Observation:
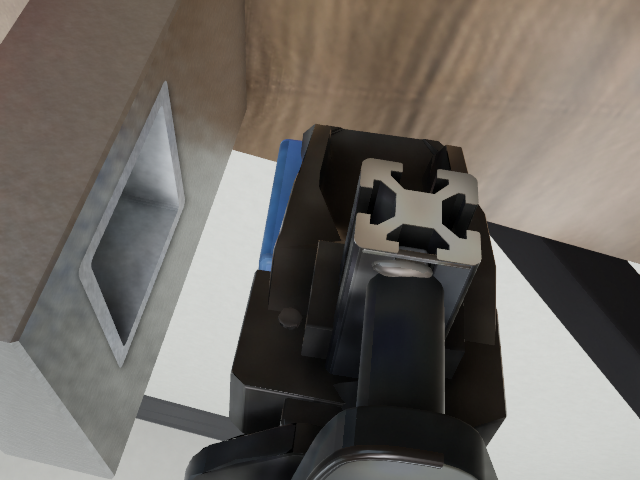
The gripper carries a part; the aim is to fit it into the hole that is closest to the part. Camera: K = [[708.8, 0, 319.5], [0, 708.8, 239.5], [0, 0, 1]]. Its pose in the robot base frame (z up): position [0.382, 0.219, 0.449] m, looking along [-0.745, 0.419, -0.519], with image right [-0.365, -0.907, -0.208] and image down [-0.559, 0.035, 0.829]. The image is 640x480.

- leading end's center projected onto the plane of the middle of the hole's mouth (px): (142, 228)

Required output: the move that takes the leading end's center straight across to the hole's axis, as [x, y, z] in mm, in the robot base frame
[-0.2, 0.1, 0.1]
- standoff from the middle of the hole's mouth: 2.15 cm
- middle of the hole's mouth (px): (142, 230)
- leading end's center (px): (264, 256)

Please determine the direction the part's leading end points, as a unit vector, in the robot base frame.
[0.46, 0.88, 0.12]
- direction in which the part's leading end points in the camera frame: [-0.99, -0.13, -0.04]
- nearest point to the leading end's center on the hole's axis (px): (264, 257)

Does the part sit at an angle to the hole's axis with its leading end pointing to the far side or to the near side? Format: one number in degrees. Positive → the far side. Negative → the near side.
-5

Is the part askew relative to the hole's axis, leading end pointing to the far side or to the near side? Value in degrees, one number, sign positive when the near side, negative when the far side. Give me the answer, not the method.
+5

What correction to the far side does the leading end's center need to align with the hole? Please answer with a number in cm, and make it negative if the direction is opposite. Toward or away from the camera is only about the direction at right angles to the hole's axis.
+0.02

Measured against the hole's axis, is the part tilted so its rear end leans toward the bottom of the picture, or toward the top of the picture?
up

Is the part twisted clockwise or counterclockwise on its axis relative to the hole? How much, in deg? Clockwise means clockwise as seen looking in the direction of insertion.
clockwise, 16°
